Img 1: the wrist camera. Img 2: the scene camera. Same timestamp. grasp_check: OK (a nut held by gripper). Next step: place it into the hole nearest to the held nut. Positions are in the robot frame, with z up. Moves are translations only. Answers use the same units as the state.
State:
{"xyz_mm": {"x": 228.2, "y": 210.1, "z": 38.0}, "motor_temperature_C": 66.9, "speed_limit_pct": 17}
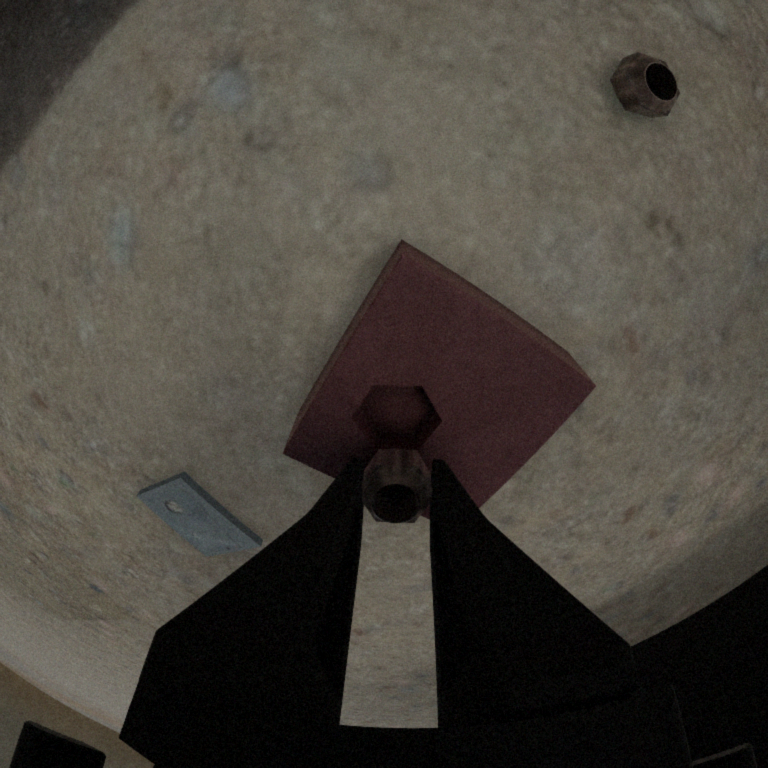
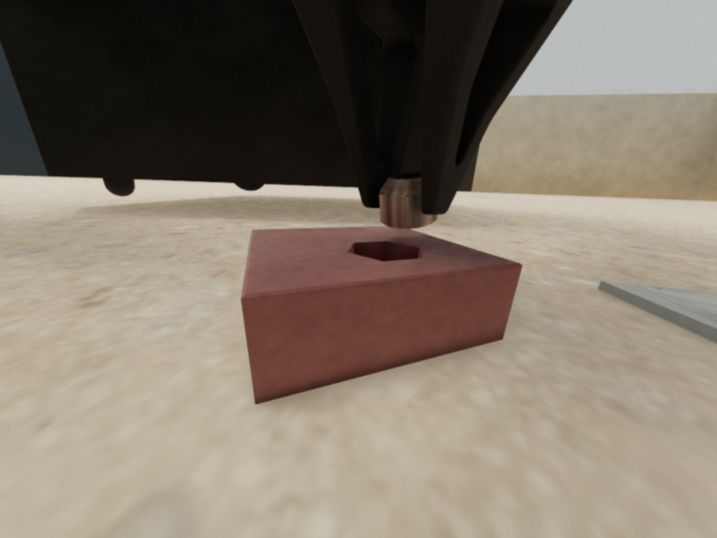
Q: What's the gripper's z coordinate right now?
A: 38.0

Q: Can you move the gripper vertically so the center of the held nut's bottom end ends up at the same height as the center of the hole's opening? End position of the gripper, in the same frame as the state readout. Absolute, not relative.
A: {"x": 228.2, "y": 210.1, "z": 29.6}

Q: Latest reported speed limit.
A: 17%
